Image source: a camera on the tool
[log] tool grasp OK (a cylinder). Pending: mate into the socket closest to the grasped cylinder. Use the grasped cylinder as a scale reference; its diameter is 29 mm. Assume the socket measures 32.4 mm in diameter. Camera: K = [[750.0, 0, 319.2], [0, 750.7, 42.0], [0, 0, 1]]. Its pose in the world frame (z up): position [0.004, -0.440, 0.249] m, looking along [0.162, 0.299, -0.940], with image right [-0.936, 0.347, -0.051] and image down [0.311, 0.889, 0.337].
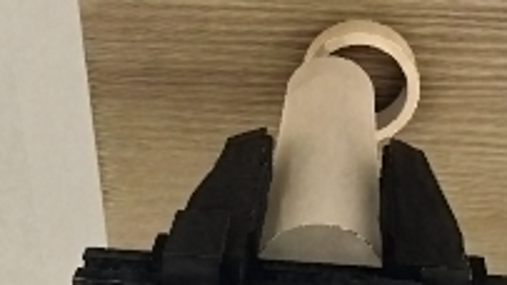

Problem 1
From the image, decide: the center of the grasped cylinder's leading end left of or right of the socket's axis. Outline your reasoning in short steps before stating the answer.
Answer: Leading end at [330, 95], socket at [359, 90]
Gap along the axis ≈ 5.4 mm
Pushed straight in, it lands at [330, 89]
Its miss has a component of 28.5 px left
Scale that way ≈ 2.95 px/mm
Offset = 28.5 / 2.95 = 9.7 mm
Answer: left

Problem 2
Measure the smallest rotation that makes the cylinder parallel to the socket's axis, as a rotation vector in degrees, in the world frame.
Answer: [3, 0, 0]

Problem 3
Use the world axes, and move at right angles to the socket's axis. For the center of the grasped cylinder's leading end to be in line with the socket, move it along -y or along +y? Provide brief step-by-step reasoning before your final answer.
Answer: Move right ≈ 9.7 mm, along [-0.93, 0.38, 0.00]
Move farther from the camera ≈ -0.1 mm, along [0.38, 0.93, 0.00]
y: 9.7 × 0.38 + -0.1 × 0.93 = 3.6 mm
Answer: +y

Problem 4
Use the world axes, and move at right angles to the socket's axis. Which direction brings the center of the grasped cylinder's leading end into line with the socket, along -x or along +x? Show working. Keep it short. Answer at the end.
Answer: Move right ≈ 9.7 mm, along [-0.93, 0.38, 0.00]
Move farther from the camera ≈ -0.1 mm, along [0.38, 0.93, 0.00]
x: 9.7 × -0.93 + -0.1 × 0.38 = -9.1 mm
Answer: -x

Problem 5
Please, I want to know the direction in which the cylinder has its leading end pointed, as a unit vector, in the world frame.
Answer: [-0.01, -0.05, -1.00]

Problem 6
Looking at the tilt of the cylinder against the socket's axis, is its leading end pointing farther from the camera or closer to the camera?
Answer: closer

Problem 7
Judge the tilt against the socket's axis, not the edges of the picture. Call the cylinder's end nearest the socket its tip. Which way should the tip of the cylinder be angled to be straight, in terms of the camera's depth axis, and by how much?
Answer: Away from the camera, 3°

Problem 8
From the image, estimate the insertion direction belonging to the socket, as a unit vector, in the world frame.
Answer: [0.00, 0.00, -1.00]

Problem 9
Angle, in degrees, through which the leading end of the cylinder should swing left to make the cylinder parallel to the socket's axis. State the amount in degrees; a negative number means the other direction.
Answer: -1

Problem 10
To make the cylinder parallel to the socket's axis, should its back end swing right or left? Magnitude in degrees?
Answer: left, 1 degree
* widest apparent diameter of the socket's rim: 97 px
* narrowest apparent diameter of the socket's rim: 88 px
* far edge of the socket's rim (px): [356, 133]
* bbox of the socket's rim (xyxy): [311, 44, 407, 133]
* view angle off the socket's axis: 23 degrees
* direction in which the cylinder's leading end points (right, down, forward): [0.04, -0.38, 0.92]
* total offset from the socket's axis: 9.7 mm
